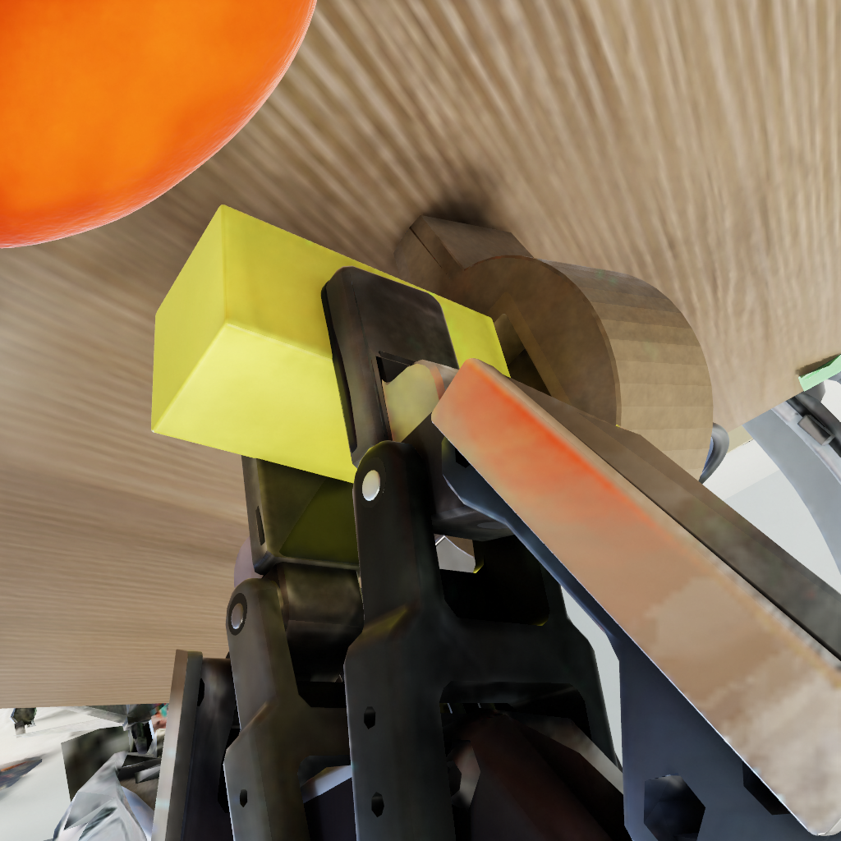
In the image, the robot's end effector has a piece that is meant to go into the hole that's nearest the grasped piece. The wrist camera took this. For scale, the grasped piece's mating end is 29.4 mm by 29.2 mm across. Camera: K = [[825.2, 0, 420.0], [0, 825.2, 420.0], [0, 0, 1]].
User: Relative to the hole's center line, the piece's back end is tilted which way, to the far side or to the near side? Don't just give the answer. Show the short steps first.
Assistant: If it were straight, the piece would be seen about 48° from end-on
It's seen about 54° from end-on
Its back end leans 54 - 48 = 6° to the far side, so its leading end points to the near side
Final answer: Far side
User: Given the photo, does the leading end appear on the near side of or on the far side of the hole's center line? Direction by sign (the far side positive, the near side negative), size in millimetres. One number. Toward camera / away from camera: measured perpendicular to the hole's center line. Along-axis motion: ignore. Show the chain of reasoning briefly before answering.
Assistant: Leading end at (463, 410), hole at (492, 411)
Gap along the axis ≈ 8.9 mm
Pushed straight in, it lands at (494, 410)
Its miss has a component of 1.9 px to the near side
Scale that way ≈ 3.29 px/mm
Offset = 1.9 / 3.29 = 0.6 mm
Final answer: -0.6
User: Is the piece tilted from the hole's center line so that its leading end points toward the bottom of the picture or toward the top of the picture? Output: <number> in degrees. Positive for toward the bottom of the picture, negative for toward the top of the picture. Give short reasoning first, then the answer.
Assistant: Leading end at (463, 410)
50 mm back along its center line: (239, 337)
If it were straight, that would be at (241, 410)
The difference has a component of 75.2 px toward the top of the picture
At about 5.88 px/mm, that's 75.2 / 5.88 = 12.8 mm
Its back end leans asin(12.8 / 50) = 15° that way, so its leading end points toward the bottom of the picture
Final answer: +15
